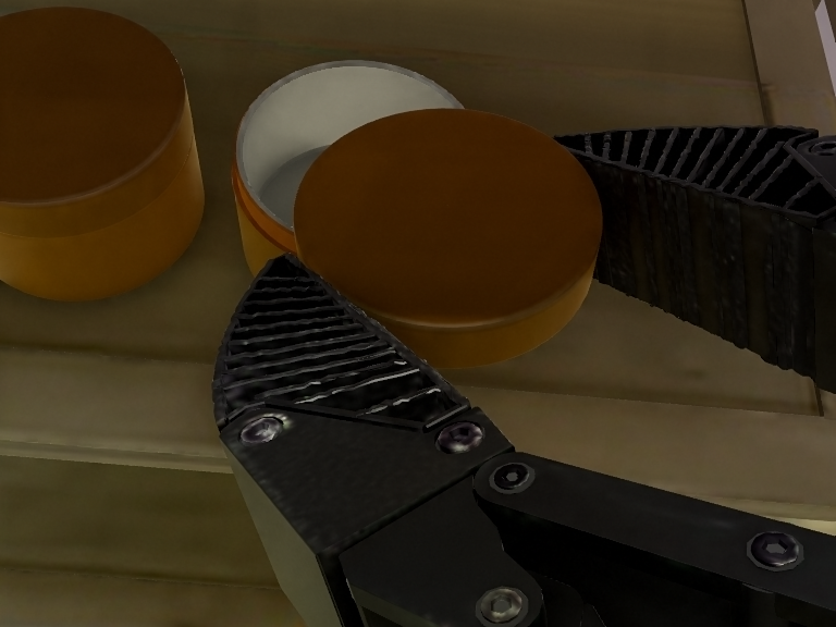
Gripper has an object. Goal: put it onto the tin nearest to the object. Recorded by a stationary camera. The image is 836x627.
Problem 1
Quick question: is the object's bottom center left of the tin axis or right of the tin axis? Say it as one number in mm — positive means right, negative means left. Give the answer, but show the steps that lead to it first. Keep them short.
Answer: Bottom at (446, 249), tin at (360, 146)
Gap along the axis ≈ 7.2 mm
Pushed straight on, it lands at (442, 272)
Its miss has a component of 93.0 px right
Scale that way ≈ 5.21 px/mm
Offset = 93.0 / 5.21 = 17.9 mm
So: +17.9
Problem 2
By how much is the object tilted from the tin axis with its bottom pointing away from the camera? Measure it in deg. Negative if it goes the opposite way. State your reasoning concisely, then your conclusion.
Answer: If it were straight, the object would be seen about 36° from end-on
It's seen about 43° from end-on
Its tail end leans 43 - 36 = 7° away from the camera, so its bottom points towards the camera
So: -7
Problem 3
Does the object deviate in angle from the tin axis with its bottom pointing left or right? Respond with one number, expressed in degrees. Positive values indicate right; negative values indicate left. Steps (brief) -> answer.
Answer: Bottom at (446, 249)
10 mm back along its center line: (447, 209)
If it were straight, that would be at (452, 215)
The difference has a component of 5.0 px left
At about 5.93 px/mm, that's 5.0 / 5.93 = 0.8 mm
Its tail end leans asin(0.8 / 10) = 5° that way, so its bottom points right
So: +5
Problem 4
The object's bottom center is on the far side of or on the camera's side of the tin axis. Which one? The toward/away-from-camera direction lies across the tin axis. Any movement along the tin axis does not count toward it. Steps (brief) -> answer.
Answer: Bottom at (446, 249), tin at (360, 146)
Gap along the axis ≈ 7.2 mm
Pushed straight on, it lands at (442, 272)
Its miss has a component of 117.3 px towards the camera
Scale that way ≈ 4.11 px/mm
Offset = 117.3 / 4.11 = 28.5 mm
So: camera's side
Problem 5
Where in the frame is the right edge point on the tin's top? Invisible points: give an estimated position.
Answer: (485, 158)
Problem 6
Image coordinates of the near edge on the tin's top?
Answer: (347, 248)
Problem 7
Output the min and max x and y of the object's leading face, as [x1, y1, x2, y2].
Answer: [299, 151, 593, 369]
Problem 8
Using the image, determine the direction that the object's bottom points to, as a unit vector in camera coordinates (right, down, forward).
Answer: [0.00, 0.63, 0.78]
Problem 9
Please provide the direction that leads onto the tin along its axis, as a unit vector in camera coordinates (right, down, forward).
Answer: [-0.07, 0.52, 0.85]
